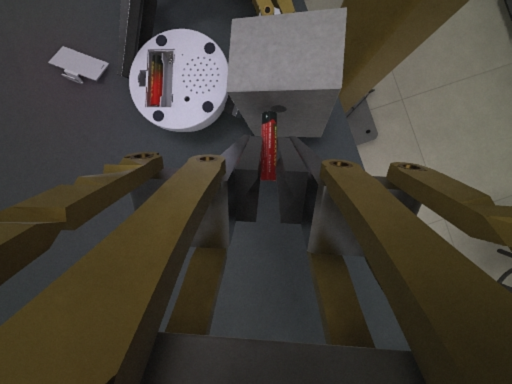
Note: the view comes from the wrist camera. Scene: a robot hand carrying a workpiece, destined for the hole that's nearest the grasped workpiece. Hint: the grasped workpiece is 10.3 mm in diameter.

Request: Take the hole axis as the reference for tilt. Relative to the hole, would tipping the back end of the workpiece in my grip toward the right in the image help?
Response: No
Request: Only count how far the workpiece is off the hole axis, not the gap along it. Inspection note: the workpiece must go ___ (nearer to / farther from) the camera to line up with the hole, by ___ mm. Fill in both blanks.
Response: Farther from, 8 mm
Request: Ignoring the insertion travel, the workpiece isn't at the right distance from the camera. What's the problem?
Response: It's too close to the camera.
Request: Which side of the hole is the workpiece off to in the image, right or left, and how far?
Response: Left, 6 mm
